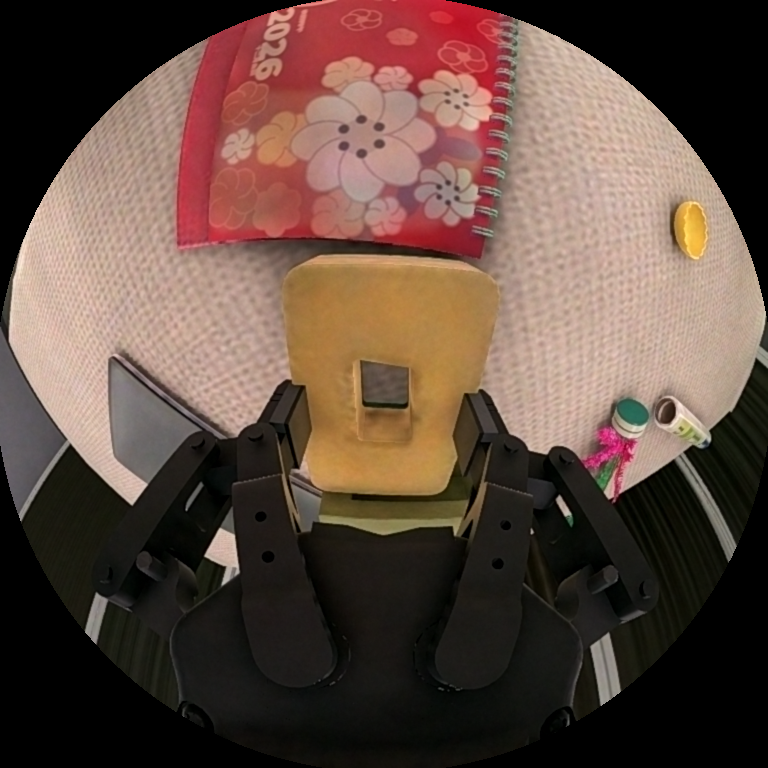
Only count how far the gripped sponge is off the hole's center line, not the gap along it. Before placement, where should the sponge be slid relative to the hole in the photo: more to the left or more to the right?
It should be slid more to the right.
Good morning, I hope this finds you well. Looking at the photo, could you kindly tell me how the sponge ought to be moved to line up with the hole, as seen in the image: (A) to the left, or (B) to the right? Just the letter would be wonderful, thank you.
B
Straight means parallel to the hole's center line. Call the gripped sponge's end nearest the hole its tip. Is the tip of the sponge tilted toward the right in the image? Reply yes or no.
yes
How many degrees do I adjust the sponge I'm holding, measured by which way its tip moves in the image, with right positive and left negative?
-1.8°
